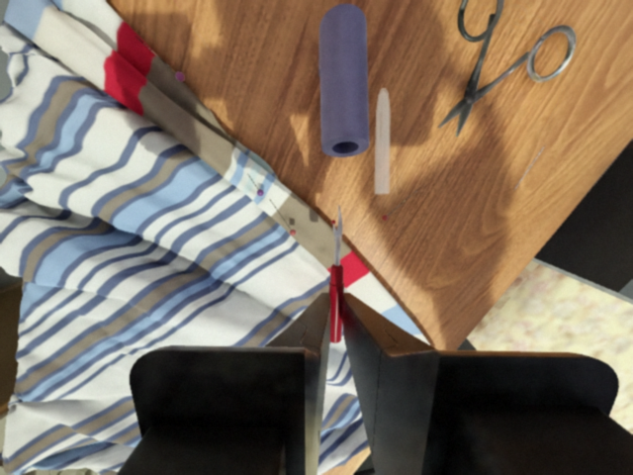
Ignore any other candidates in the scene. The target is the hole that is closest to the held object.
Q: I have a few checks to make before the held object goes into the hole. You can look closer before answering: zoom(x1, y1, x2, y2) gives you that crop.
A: zoom(270, 110, 440, 280)
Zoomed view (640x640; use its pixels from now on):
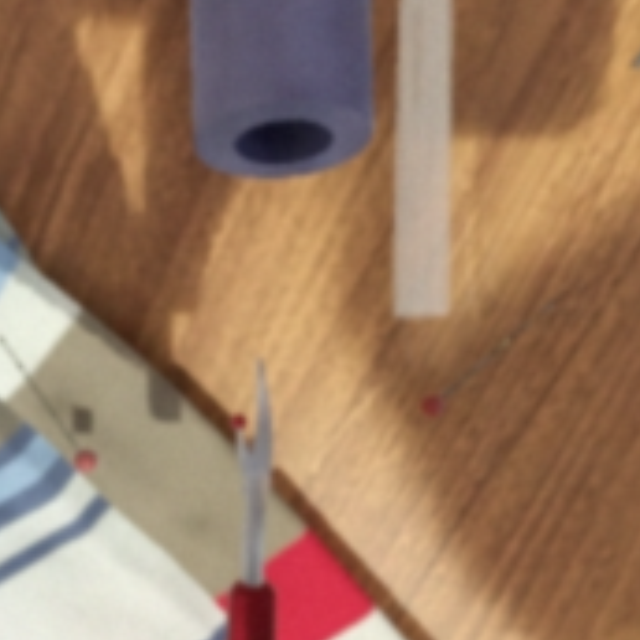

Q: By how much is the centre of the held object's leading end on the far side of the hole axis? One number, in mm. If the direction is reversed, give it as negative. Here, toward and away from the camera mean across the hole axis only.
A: -1.8

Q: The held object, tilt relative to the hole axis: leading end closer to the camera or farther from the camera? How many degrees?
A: 14° closer

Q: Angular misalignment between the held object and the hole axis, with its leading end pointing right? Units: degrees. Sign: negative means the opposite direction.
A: 3

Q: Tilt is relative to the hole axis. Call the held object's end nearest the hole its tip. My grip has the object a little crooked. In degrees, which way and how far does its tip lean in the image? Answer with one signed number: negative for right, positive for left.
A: -3°
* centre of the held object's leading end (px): (261, 357)
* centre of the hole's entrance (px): (282, 143)
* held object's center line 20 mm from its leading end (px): (255, 523)
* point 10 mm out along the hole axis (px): (284, 227)
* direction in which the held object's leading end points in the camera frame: [0.01, -0.97, -0.23]
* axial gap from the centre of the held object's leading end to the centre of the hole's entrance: 25.5 mm
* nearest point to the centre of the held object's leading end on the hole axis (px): (287, 358)
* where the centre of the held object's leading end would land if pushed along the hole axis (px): (256, 138)
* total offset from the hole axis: 3.5 mm
